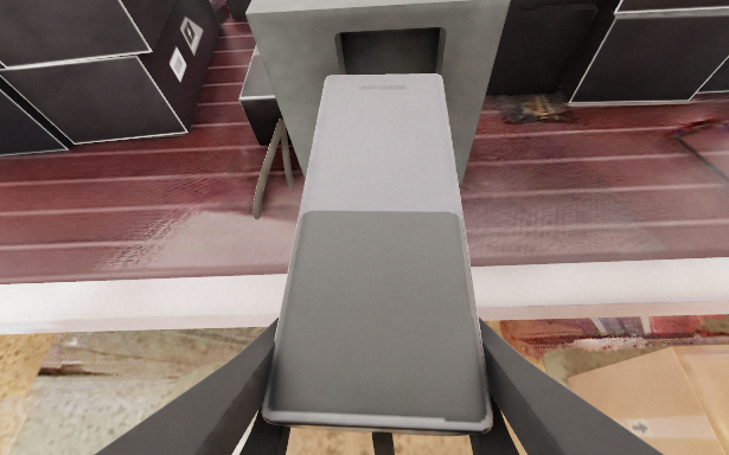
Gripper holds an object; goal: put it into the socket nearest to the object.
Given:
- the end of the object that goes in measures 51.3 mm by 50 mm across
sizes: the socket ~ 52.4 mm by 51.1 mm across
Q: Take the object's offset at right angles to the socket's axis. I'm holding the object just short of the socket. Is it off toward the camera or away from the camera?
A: It's off away from the camera.
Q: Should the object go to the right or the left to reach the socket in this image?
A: The right
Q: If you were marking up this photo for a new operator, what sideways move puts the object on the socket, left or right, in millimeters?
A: Right, 3.7 mm
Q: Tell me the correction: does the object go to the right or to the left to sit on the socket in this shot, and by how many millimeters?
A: To the right, 3.7 millimeters
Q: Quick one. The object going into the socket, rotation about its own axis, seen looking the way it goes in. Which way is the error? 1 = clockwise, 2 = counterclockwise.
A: 1
